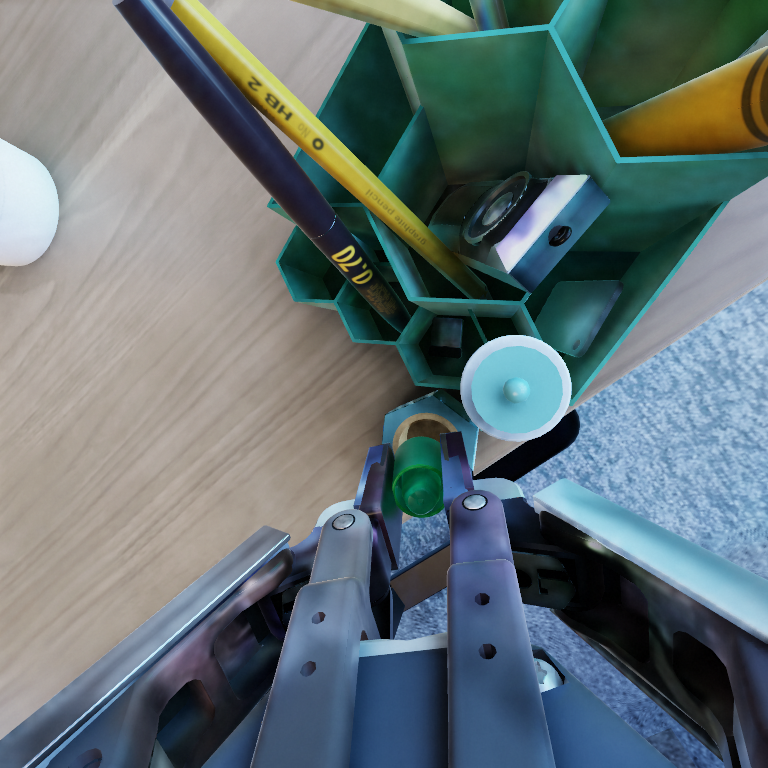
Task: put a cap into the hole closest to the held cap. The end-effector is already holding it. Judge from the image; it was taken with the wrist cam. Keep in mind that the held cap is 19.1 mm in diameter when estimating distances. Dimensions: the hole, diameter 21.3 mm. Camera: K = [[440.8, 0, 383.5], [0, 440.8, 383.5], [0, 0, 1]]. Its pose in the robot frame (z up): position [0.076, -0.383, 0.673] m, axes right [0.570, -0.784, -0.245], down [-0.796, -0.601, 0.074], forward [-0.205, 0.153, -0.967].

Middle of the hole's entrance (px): (426, 447)
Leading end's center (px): (421, 462)
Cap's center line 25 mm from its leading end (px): (420, 499)
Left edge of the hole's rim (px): (398, 446)
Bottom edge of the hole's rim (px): (426, 476)
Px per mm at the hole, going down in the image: 2.7
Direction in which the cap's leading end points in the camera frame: [0.09, -0.25, 0.96]
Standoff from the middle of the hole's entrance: 11 mm
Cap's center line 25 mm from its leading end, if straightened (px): (407, 483)
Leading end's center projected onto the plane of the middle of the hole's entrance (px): (426, 454)

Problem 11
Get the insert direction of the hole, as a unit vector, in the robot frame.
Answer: [0.00, 0.00, -1.00]

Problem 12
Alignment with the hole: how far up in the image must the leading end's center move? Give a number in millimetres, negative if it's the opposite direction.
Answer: +3

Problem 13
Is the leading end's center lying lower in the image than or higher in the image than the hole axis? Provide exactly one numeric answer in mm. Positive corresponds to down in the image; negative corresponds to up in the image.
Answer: +3

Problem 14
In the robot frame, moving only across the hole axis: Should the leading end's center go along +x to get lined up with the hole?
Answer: Yes

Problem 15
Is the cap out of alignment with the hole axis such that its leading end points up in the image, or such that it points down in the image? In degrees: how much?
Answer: Up, 10°

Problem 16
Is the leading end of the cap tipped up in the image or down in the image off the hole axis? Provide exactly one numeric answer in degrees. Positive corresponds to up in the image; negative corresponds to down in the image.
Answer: +10

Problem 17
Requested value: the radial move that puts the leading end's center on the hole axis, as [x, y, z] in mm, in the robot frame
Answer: [2.1, 1.5, 0.0]

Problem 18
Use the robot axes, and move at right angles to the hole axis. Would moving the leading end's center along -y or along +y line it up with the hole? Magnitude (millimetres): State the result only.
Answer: +y, 2 mm
